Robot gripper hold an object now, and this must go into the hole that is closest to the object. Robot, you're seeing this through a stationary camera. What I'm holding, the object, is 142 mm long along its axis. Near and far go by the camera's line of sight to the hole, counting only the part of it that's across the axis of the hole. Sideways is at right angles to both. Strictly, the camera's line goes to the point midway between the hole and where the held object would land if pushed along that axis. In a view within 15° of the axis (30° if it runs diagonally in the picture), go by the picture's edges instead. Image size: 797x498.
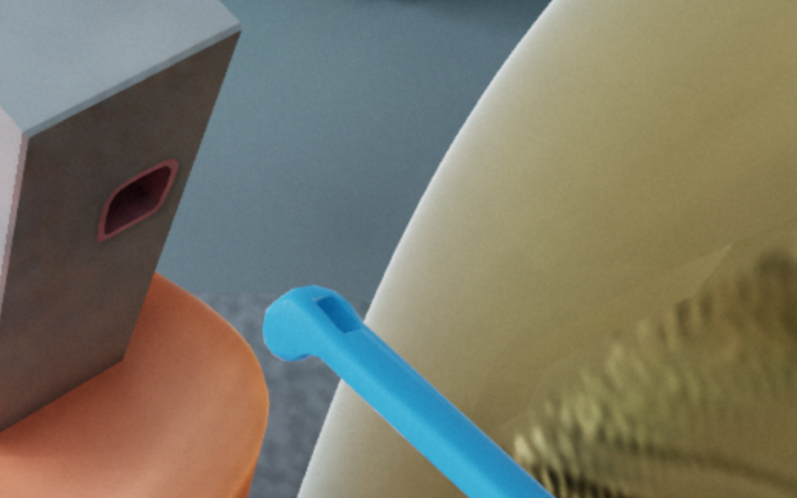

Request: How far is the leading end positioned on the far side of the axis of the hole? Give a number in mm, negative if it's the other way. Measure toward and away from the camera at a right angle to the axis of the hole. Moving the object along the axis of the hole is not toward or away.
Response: -10.6

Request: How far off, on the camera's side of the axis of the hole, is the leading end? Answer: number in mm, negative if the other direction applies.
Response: 10.6

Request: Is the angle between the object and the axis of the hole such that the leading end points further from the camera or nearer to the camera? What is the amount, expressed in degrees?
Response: further, 7°

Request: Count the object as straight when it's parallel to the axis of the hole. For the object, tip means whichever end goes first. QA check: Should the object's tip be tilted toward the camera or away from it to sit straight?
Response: The tip should be tilted 7° toward the camera.

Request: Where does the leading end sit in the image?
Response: [286, 301]

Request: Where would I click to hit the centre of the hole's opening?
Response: [137, 199]

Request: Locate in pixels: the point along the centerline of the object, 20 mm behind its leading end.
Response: [420, 438]

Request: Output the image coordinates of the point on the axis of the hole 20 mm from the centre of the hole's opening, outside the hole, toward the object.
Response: [243, 319]

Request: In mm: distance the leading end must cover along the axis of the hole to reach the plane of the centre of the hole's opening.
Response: 24.6 mm

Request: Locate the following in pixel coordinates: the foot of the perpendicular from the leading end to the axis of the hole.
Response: [269, 348]

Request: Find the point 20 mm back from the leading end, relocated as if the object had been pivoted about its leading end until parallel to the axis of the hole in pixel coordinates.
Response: [417, 445]

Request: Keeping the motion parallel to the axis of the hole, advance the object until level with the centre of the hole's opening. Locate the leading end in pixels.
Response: [142, 142]
